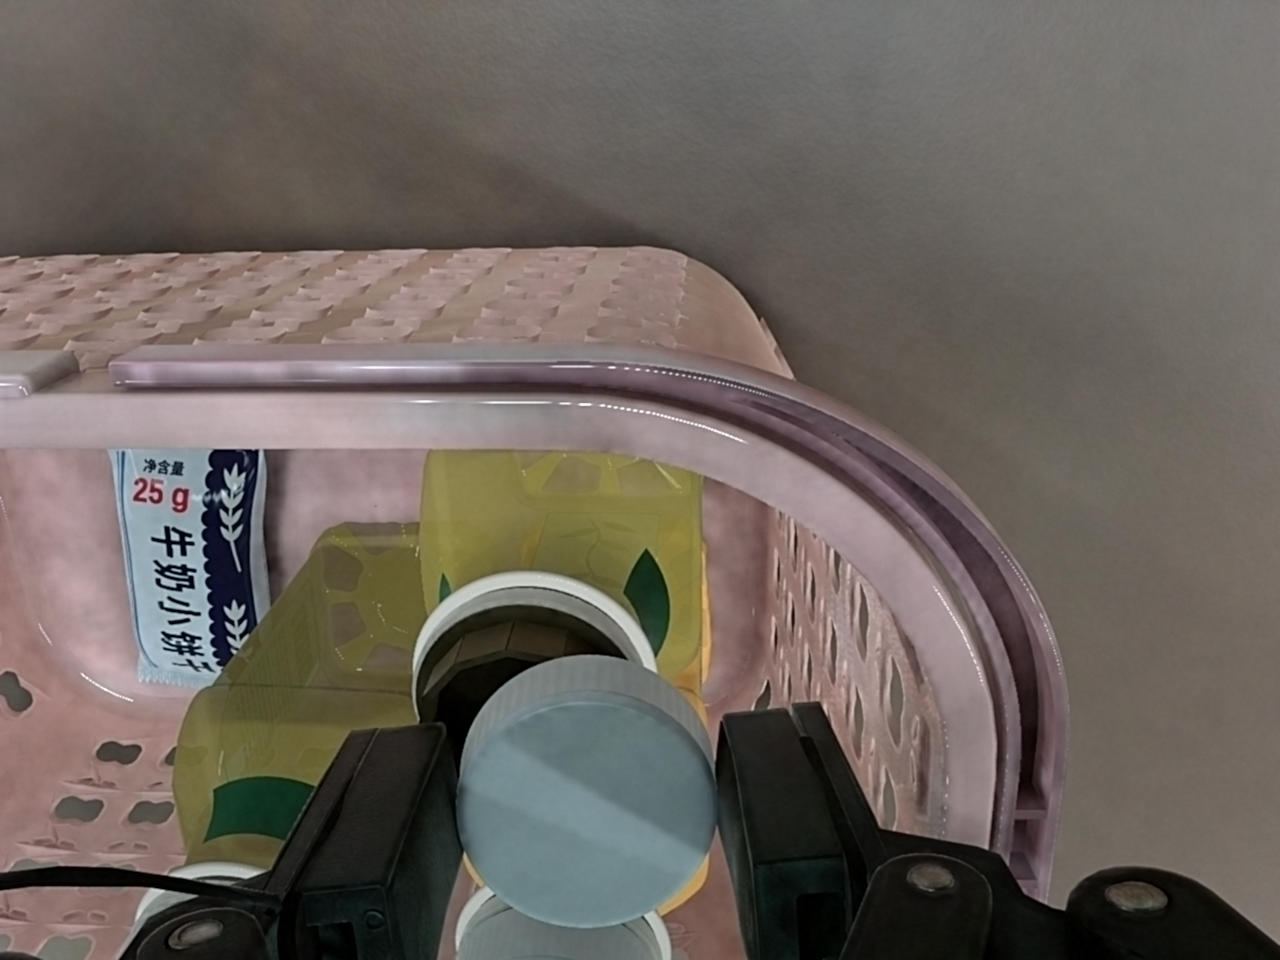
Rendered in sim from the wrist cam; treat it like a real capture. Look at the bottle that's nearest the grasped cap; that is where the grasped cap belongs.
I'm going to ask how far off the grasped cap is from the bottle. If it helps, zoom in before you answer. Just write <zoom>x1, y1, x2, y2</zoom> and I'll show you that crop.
<zoom>330, 270, 1020, 960</zoom>
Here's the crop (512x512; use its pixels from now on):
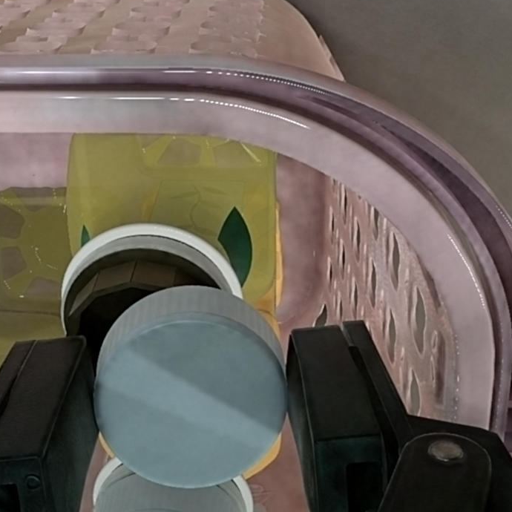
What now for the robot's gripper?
Swing the grasped cap's rear end 4° to the left and 12° further from the camera, pivoting on its leading end. Shift the grasped cap 11 mm to the left. Then push it straight on.
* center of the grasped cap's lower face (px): (191, 372)
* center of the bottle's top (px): (141, 347)
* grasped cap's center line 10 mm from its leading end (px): (191, 397)
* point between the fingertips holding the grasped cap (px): (193, 369)
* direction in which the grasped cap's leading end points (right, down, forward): [-0.04, -0.23, 0.97]
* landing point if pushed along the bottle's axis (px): (193, 359)
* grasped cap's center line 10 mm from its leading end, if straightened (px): (186, 405)
